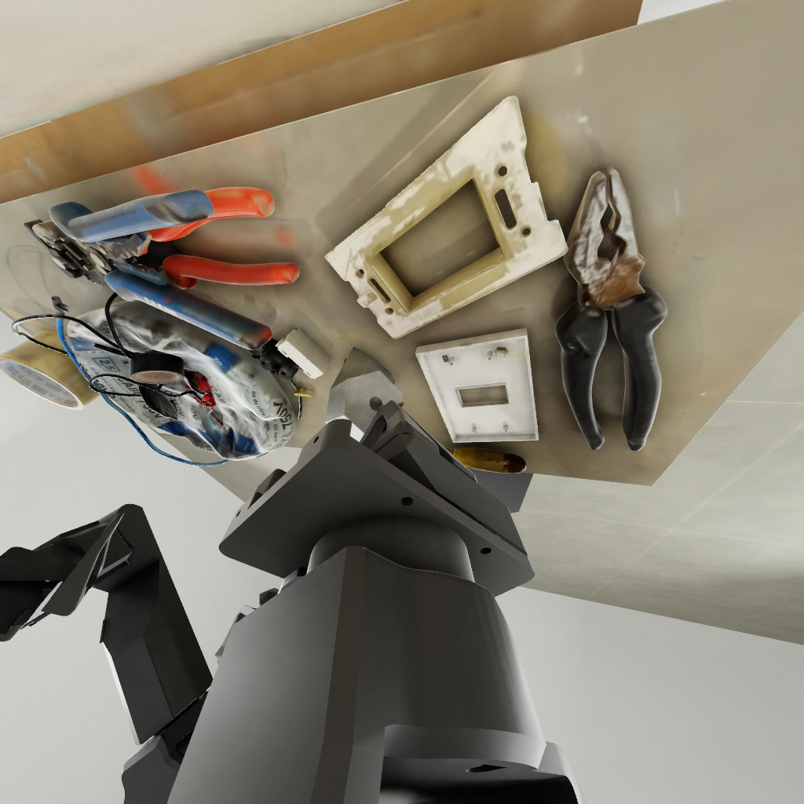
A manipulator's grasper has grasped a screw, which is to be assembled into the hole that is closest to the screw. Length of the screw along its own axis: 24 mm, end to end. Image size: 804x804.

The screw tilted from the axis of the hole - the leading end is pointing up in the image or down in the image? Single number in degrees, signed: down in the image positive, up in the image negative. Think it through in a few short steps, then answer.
Leading end at [382, 409]
20 mm back along its center line: [399, 404]
If it were straight, that would be at [399, 404]
The difference has a component of 0.5 px down in the image
At about 1.6 px/mm, that's 0.5 / 1.6 = 0.3 mm
Its back end leans asin(0.3 / 20) = 1° that way, so its leading end points up in the image
So: -1
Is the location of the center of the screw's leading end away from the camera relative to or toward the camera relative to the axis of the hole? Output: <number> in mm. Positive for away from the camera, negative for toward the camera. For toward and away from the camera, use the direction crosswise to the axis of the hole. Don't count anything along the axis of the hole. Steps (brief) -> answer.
Leading end at [382, 409], hole at [376, 403]
Gap along the axis ≈ 9.4 mm
Pushed straight in, it lands at [375, 412]
Its miss has a component of 3.4 px toward the camera
Scale that way ≈ 1.2 px/mm
Offset = 3.4 / 1.2 = 2.8 mm
So: -2.8
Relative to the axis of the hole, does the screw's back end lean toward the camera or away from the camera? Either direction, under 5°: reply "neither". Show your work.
Leading end at [382, 409]
20 mm back along its center line: [399, 404]
If it were straight, that would be at [399, 404]
The difference has a component of 0.1 px away from the camera
At about 1.27 px/mm, that's 0.1 / 1.27 = 0.1 mm
Its back end leans asin(0.1 / 20) = 0° that way
So: neither
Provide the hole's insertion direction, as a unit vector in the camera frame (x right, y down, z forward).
[-0.58, 0.19, 0.79]
